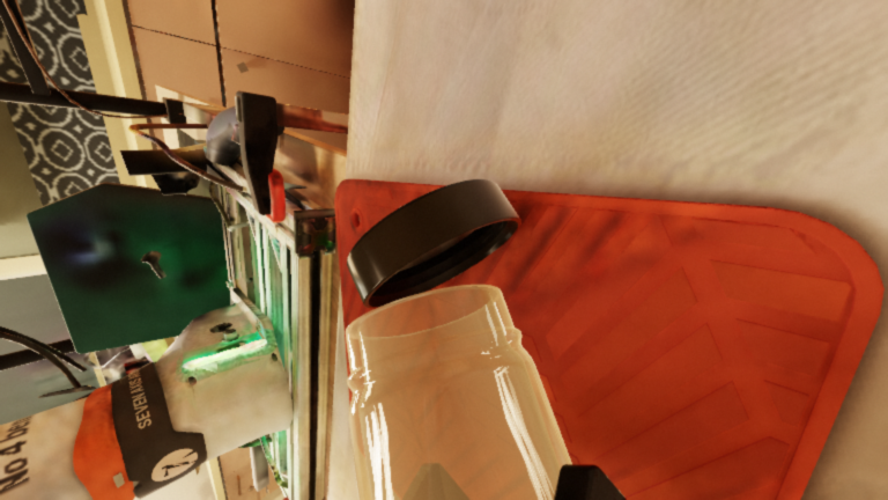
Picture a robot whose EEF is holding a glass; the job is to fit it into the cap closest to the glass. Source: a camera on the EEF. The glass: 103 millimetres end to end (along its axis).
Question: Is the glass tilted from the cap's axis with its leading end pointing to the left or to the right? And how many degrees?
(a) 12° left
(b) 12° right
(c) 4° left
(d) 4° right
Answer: b
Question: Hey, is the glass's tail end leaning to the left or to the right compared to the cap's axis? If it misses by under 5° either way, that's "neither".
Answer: Left
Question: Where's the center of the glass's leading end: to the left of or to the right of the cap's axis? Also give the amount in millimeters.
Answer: 11.3 mm left
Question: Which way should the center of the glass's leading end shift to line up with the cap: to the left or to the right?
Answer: Right
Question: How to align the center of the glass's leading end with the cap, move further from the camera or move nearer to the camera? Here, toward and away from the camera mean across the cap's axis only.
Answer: Nearer
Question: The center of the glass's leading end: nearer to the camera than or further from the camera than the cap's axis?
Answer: Further
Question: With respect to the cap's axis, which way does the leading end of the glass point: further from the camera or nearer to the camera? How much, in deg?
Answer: 10° further
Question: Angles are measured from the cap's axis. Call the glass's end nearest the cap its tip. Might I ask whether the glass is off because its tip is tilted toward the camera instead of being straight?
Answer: No
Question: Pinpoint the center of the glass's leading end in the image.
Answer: x=426, y=315
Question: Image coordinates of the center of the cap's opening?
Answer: x=445, y=267
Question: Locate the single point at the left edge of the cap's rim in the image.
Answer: x=371, y=306
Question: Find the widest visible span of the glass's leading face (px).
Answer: 160
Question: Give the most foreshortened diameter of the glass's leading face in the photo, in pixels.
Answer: 39
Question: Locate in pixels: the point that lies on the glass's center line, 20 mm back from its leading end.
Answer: x=444, y=390
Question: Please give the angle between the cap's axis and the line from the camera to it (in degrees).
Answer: 79
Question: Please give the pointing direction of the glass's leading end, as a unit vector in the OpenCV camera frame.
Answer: [-0.26, -0.87, 0.41]
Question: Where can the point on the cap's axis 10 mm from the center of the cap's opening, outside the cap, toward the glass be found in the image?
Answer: x=462, y=298
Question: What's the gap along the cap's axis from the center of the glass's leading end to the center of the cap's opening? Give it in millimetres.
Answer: 9.3 mm
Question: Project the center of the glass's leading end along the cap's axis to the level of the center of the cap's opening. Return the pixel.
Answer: x=412, y=287
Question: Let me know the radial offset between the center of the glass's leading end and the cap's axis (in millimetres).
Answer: 11.6
